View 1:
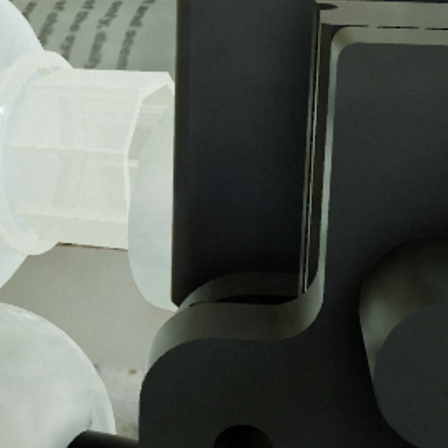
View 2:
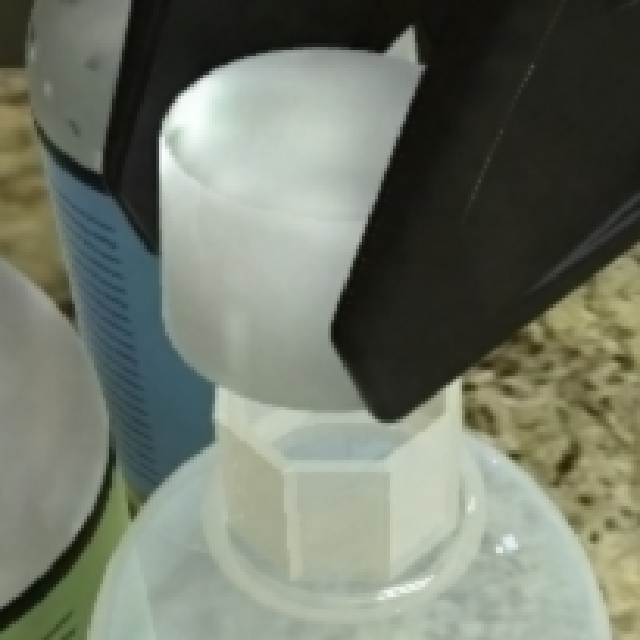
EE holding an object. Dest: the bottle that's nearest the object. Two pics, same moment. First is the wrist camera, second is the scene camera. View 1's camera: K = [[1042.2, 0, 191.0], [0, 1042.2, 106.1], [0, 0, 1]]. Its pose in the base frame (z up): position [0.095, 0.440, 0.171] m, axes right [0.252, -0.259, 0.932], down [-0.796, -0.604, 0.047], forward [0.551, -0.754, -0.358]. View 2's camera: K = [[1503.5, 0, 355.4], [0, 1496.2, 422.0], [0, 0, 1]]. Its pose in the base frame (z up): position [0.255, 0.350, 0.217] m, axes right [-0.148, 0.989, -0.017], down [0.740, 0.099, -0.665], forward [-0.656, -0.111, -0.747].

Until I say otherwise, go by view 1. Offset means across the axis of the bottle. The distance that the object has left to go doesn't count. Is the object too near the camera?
Yes
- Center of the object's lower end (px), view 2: (325, 311)
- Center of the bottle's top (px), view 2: (339, 380)
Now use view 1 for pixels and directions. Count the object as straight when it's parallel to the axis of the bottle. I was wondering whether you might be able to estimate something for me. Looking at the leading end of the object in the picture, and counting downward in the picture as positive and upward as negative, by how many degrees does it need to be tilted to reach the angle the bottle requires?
+6.2°
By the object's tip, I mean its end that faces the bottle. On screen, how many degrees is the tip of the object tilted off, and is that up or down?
6.2°, up
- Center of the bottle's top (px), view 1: (159, 160)
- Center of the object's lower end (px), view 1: (186, 196)
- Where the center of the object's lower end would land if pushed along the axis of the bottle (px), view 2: (327, 346)
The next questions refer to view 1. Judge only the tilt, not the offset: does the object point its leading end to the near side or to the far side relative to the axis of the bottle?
Far side
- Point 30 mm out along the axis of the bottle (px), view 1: (387, 177)
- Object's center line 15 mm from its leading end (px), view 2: (331, 165)
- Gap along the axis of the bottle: 4.4 mm
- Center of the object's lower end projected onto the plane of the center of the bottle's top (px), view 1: (155, 194)
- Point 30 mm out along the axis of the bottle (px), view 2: (329, 106)
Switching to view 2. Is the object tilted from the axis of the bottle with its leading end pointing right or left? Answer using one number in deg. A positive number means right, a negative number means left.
-3.9
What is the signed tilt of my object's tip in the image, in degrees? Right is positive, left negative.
-3.9°
